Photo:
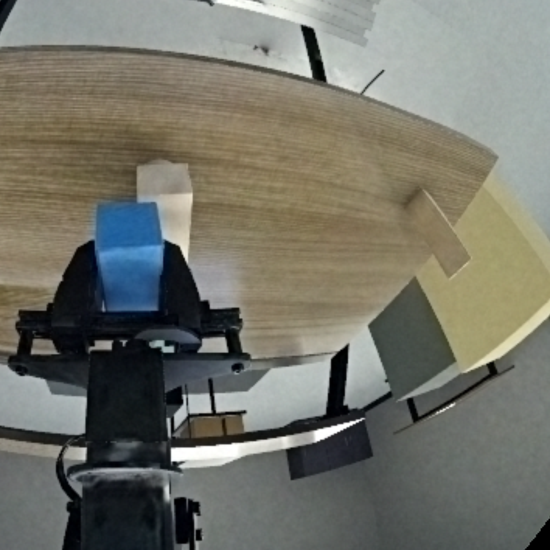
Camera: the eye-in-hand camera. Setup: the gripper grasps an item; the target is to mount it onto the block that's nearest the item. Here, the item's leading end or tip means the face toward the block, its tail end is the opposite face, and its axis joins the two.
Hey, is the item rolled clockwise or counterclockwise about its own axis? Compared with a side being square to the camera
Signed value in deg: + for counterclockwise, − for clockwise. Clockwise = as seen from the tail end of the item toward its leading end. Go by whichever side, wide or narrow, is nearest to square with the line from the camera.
1.7

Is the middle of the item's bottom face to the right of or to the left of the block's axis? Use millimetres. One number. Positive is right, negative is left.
-20.6

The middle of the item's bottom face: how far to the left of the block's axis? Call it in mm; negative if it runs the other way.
20.6

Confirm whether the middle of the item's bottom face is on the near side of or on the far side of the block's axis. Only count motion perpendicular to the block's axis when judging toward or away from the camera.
Near side

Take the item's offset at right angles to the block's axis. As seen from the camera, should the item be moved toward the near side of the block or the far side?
far

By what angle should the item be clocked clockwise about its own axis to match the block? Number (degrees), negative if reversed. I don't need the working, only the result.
-2.5

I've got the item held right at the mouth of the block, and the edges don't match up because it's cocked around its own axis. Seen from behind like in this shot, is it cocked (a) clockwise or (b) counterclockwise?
a
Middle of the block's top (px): [164, 235]
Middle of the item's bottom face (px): [128, 244]
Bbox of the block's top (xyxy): [136, 193, 193, 269]
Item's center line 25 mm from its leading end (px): [128, 282]
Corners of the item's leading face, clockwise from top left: [96, 202], [157, 200], [154, 278], [106, 279]
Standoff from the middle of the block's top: 16.2 mm
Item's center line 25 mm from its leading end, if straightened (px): [127, 282]
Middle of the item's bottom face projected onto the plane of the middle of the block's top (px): [129, 224]
